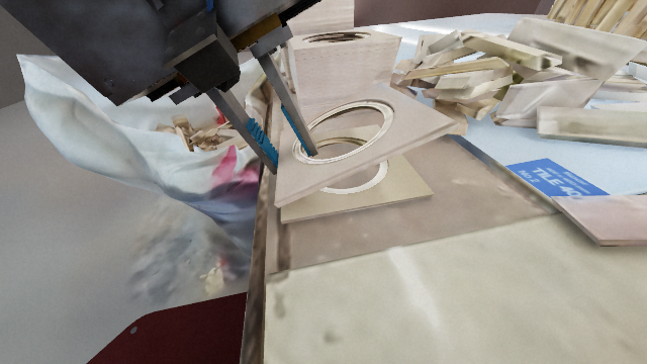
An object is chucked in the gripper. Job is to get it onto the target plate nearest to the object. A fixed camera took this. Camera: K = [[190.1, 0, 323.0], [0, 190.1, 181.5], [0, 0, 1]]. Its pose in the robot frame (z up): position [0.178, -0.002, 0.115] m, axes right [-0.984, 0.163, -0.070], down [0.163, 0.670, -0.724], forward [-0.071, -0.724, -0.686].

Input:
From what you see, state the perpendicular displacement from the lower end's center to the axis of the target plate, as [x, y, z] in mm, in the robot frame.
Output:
[-0.4, -0.8, 0.0]

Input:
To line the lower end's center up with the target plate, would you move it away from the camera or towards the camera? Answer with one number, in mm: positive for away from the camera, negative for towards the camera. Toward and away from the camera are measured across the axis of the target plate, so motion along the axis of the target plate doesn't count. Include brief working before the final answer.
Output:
Lower end at (340, 133), target plate at (341, 160)
Gap along the axis ≈ 31.5 mm
Pushed straight on, it lands at (341, 161)
Its miss has a component of 0.6 px towards the camera
Scale that way ≈ 0.6 px/mm
Offset = 0.6 / 0.6 = 1.0 mm
=> 1.0

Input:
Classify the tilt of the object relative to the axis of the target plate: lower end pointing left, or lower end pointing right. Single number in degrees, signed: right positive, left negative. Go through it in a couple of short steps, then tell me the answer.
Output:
Lower end at (340, 133)
10 mm back along its center line: (336, 123)
If it were straight, that would be at (340, 122)
The difference has a component of 3.9 px left
At about 1.16 px/mm, that's 3.9 / 1.16 = 3.4 mm
Its top leans asin(3.4 / 10) = 20° that way, so its lower end points right
=> 20

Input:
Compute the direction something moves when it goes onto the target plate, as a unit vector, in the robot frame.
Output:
[0.00, 0.00, -1.00]

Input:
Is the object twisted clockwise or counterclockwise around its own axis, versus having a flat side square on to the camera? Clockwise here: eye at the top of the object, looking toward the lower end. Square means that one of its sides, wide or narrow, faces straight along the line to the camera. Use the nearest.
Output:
counterclockwise

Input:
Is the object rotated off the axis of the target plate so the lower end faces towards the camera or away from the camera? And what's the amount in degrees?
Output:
towards, 1°

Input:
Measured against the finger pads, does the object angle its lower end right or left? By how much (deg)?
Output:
Can't tell exactly from this view: somewhere between 30° left and 13° right. A closer look or another angle would help.

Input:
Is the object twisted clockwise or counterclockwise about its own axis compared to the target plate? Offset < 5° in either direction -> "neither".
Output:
neither
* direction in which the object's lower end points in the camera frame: [0.40, 0.69, 0.60]
